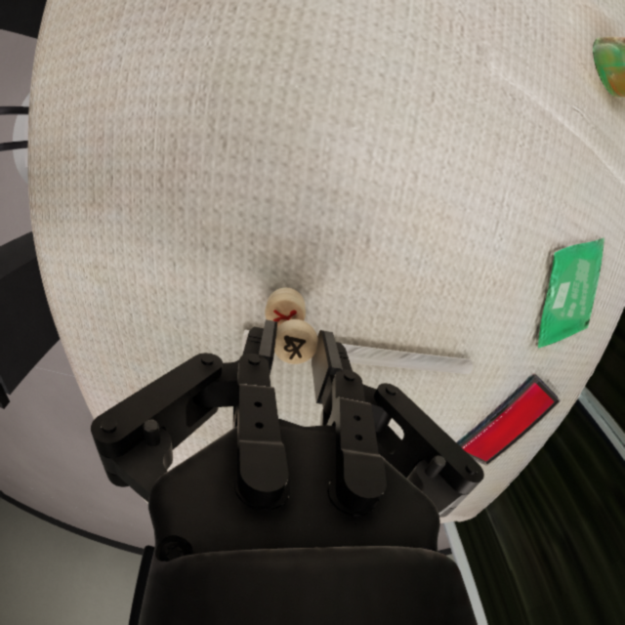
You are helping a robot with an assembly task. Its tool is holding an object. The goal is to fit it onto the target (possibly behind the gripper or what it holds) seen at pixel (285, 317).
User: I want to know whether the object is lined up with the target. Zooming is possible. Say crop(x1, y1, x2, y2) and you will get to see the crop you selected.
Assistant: crop(250, 270, 350, 370)
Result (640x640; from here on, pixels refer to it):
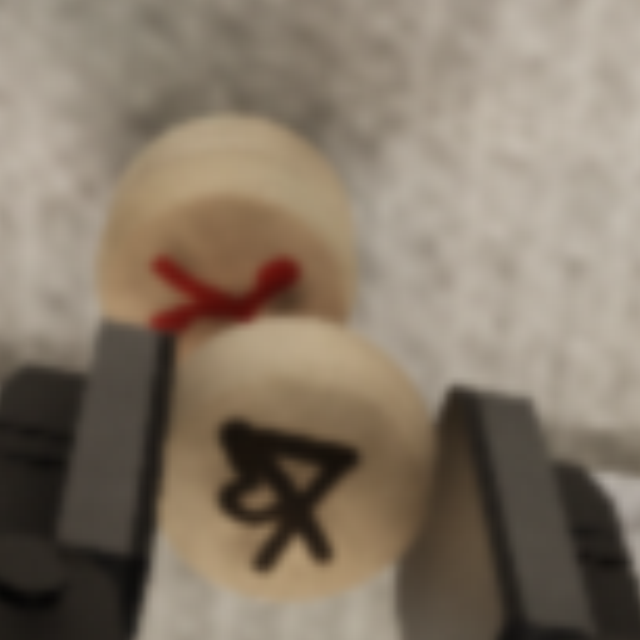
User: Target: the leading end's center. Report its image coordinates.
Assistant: (289, 427)
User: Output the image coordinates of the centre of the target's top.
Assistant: (225, 304)
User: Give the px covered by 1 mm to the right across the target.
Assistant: 10.6
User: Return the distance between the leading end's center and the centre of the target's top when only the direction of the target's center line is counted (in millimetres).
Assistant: 15.8 mm
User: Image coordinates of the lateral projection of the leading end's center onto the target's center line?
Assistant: (221, 391)
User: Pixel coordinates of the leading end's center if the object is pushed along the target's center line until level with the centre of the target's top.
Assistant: (288, 338)
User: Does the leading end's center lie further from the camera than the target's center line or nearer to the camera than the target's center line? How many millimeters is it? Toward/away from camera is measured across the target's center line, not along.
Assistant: Further, 3.6 mm
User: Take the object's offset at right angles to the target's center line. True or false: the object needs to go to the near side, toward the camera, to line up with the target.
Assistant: True
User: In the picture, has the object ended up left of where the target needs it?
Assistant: No
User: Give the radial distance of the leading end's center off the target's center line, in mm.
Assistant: 7.0 mm
